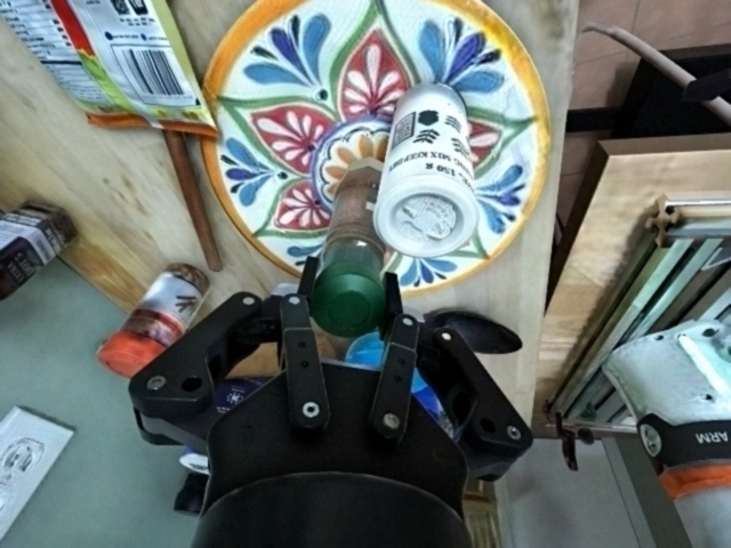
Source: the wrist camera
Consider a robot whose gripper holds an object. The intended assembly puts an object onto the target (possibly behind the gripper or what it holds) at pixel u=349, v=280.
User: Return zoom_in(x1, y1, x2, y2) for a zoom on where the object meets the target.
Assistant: zoom_in(270, 230, 390, 350)
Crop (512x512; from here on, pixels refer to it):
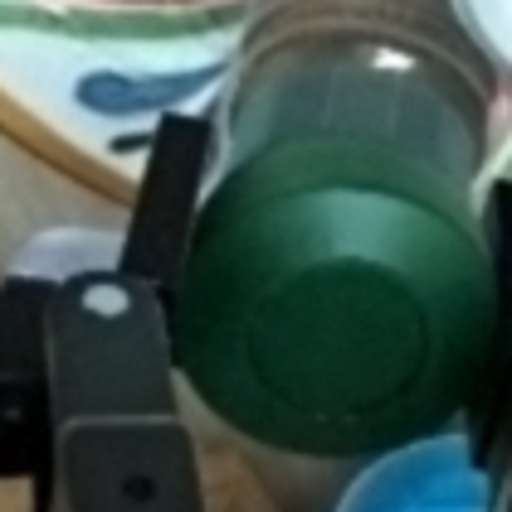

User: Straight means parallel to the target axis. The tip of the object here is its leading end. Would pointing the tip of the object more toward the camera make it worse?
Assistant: No

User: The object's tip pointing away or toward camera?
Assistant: away

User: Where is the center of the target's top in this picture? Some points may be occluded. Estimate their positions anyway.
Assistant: [342, 217]

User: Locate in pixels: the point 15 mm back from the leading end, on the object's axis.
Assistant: [338, 329]

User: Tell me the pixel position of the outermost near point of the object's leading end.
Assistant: [355, 133]

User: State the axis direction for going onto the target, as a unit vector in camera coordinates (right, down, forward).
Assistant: [0.10, -0.71, 0.70]

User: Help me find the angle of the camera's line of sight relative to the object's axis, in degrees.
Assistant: 31°

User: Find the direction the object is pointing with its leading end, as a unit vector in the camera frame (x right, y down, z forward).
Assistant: [-0.06, -0.47, 0.88]

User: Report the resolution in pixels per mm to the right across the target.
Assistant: 7.3

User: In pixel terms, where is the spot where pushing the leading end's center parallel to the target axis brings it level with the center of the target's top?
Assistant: [345, 218]
